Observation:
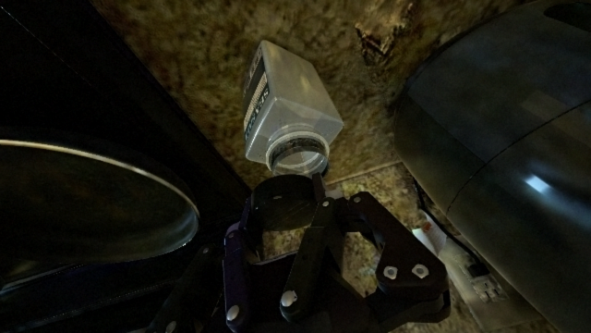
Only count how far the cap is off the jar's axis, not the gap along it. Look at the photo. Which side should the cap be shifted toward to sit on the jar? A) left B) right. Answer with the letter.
B

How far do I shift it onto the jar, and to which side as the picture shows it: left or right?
17.0 mm to the right

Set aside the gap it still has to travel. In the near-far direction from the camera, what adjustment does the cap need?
Move it nearer the camera.

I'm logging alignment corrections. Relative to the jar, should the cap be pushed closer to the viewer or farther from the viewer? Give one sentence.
It should be pushed closer to the viewer.

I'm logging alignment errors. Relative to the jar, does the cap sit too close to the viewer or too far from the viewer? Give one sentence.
It sits too far from the viewer.
